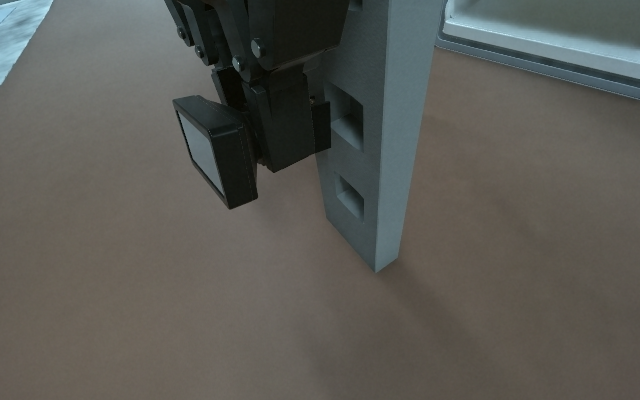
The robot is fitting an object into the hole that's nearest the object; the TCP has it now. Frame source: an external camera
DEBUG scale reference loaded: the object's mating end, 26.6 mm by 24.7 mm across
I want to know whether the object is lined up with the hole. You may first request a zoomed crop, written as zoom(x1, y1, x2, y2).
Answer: zoom(160, 0, 420, 260)
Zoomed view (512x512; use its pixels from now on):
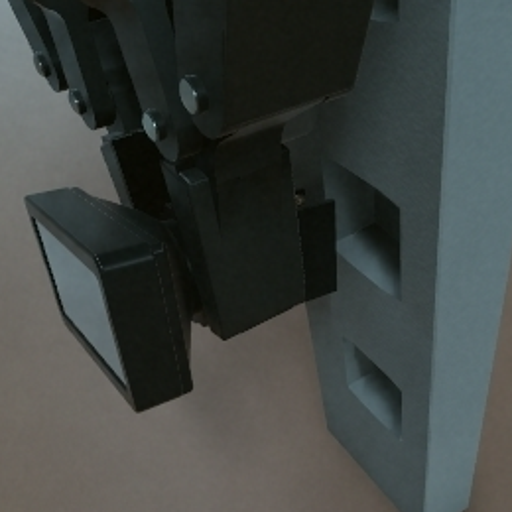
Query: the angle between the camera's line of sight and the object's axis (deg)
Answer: 58.2
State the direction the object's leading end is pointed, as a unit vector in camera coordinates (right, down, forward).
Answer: [0.81, -0.36, 0.46]
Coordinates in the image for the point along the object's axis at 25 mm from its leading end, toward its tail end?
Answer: [219, 258]
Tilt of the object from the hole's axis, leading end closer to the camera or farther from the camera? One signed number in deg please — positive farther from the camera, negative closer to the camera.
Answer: 10.0
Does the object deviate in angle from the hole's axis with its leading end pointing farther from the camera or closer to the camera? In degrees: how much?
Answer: 10.0 degrees farther
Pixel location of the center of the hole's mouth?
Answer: [361, 229]
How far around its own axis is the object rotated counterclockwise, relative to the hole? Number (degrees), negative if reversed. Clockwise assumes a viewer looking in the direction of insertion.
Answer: 10.5
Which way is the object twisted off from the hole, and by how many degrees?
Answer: Counterclockwise, 10.5°
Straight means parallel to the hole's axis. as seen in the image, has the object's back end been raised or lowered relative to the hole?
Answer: it's been raised.
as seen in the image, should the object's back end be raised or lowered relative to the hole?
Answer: it should be lowered.
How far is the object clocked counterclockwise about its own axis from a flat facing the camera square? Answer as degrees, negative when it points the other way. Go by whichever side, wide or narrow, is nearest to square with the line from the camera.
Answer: -23.2
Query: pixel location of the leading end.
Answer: [305, 233]
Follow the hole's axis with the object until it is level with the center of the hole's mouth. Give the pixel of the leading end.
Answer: [323, 224]
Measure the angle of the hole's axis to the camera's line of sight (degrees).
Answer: 62.8
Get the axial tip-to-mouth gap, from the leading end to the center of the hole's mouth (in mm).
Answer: 6
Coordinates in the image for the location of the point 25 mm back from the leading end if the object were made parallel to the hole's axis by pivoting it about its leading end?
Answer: [220, 275]
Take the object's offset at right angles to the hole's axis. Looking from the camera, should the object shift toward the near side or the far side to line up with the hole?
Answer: Near side
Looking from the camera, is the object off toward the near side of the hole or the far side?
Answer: Far side
